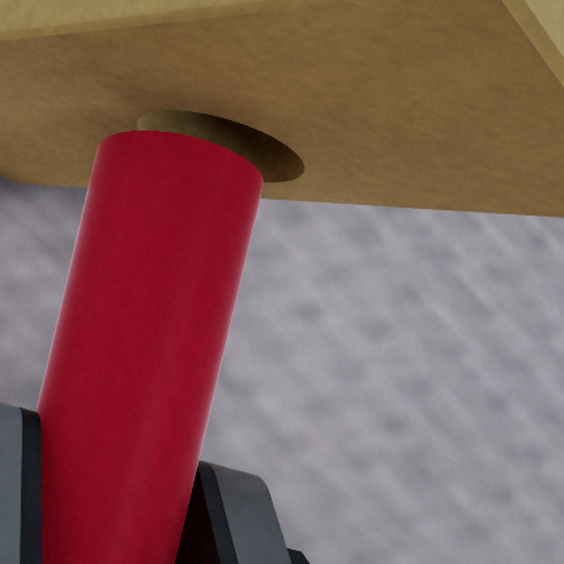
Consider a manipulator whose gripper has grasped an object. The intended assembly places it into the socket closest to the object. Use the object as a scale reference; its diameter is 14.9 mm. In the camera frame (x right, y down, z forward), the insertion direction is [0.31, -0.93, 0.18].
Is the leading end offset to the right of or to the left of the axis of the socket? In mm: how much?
Left, 3 mm

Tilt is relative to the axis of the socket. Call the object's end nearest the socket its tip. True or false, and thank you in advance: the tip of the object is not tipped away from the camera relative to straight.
False

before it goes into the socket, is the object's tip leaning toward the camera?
no

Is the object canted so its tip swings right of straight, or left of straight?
Left

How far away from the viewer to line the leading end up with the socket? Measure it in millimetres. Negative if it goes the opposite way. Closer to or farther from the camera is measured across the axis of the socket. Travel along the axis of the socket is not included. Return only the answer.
+7

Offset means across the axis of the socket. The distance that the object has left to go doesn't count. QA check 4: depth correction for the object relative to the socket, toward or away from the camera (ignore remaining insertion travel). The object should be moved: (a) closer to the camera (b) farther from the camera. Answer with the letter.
b
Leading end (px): [179, 168]
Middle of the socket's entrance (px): [219, 148]
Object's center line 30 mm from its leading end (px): [99, 507]
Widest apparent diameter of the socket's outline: 174 px
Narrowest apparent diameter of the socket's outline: 56 px
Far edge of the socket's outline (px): [210, 172]
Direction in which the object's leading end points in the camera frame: [0.24, -0.93, 0.26]
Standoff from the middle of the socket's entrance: 5 mm
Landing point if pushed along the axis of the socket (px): [196, 115]
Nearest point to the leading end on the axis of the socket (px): [203, 197]
